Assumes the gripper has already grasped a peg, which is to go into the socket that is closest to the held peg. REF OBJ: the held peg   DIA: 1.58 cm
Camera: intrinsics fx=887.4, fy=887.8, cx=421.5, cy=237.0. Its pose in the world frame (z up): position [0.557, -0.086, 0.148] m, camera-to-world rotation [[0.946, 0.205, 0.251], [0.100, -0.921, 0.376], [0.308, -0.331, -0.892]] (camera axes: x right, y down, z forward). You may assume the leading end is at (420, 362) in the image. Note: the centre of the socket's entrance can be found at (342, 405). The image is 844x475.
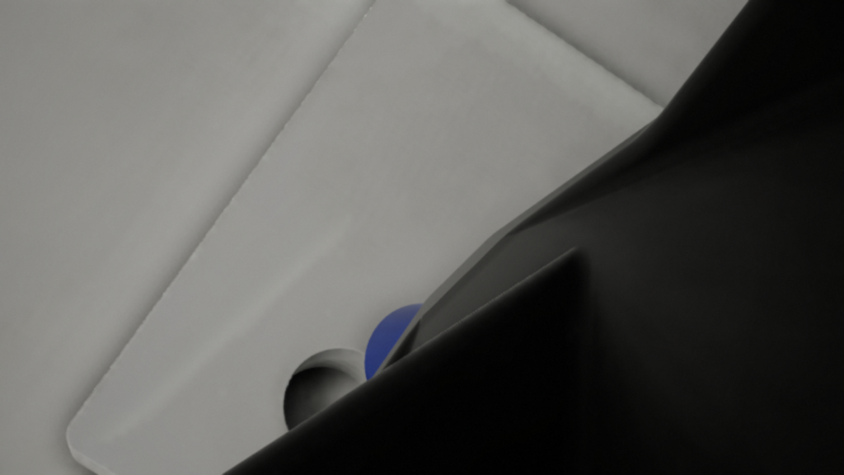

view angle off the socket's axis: 16.0 degrees
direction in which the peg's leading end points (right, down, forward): [-0.29, 0.10, 0.95]
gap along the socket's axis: 15.7 mm
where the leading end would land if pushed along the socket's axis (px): (388, 383)
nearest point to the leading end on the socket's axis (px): (369, 386)
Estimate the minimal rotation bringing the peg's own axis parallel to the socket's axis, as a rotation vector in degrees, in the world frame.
[-14, -1, 0]
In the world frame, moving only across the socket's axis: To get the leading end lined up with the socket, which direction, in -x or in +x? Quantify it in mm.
-x, 6.6 mm
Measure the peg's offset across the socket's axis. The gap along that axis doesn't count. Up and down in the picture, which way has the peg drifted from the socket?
Up
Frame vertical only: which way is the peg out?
Toward the top
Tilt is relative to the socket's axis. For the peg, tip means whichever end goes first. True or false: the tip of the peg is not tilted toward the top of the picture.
False
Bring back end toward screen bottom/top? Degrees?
Toward screen top, 13.9°
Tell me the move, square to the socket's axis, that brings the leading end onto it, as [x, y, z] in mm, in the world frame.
[-6.6, -4.4, 0.0]
